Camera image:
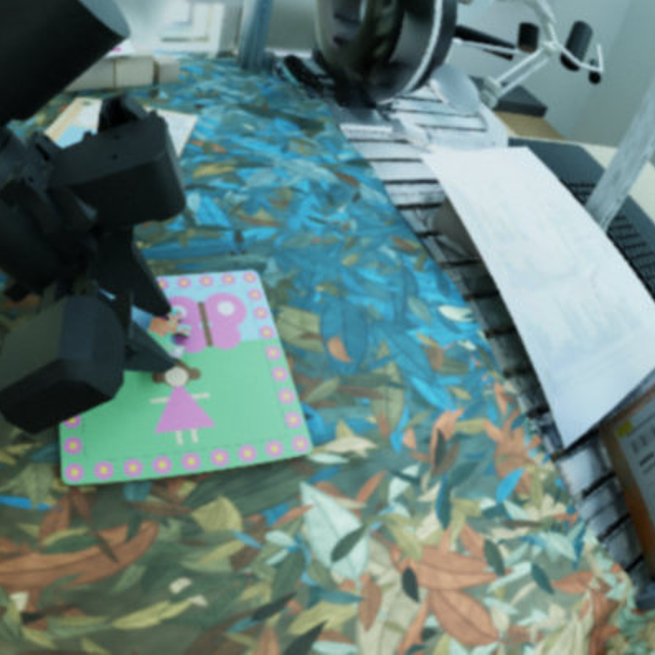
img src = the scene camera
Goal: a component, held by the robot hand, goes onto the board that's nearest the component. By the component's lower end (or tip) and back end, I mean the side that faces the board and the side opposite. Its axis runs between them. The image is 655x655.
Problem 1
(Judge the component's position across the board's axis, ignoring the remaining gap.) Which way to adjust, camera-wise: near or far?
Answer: Near.

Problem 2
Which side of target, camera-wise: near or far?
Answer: Far.

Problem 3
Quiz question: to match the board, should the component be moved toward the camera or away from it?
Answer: Toward it

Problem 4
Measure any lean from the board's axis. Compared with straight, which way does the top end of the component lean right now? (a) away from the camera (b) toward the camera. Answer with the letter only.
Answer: a

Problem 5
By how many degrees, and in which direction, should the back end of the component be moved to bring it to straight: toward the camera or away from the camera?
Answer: 6°, toward the camera

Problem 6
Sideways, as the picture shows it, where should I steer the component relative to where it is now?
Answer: Further right

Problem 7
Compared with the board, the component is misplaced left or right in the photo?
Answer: Left
